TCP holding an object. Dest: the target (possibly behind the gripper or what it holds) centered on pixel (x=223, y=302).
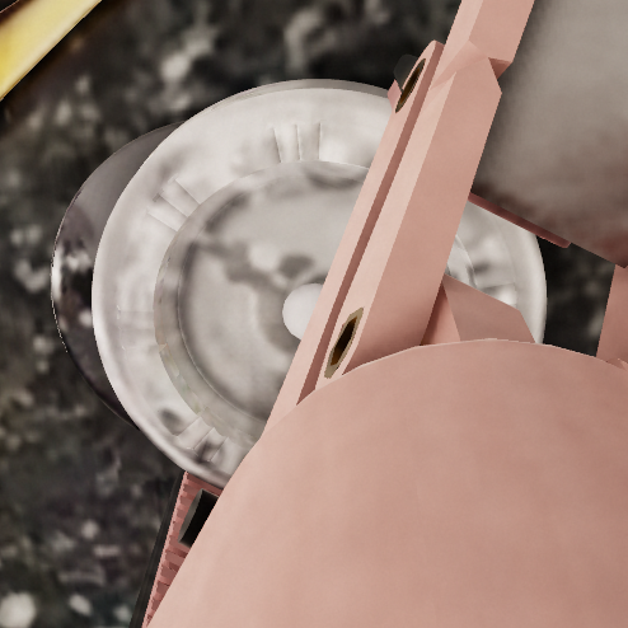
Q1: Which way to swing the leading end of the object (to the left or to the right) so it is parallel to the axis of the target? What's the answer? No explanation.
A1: Right
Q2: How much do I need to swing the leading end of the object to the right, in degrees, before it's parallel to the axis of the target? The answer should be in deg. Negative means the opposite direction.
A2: 3
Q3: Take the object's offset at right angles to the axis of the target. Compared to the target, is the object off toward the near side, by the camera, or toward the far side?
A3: Toward the near side, 8.9 mm.
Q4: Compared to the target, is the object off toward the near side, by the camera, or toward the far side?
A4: Toward the near side, 8.9 mm.
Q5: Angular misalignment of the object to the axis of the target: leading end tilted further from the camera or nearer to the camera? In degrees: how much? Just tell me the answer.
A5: Further, 1°
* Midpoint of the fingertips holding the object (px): [331, 290]
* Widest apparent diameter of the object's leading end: 426 px
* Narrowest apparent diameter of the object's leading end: 398 px
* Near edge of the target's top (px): [269, 130]
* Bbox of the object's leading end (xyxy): [105, 78, 531, 478]
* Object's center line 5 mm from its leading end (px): [314, 301]
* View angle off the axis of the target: 23°
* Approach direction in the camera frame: [0.15, -0.30, 0.94]
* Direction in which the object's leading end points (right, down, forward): [0.09, -0.30, 0.95]
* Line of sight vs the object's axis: 20°
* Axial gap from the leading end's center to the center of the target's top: 4.6 mm
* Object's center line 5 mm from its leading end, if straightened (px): [312, 301]
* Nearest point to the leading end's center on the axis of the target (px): [220, 311]
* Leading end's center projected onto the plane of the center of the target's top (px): [315, 282]
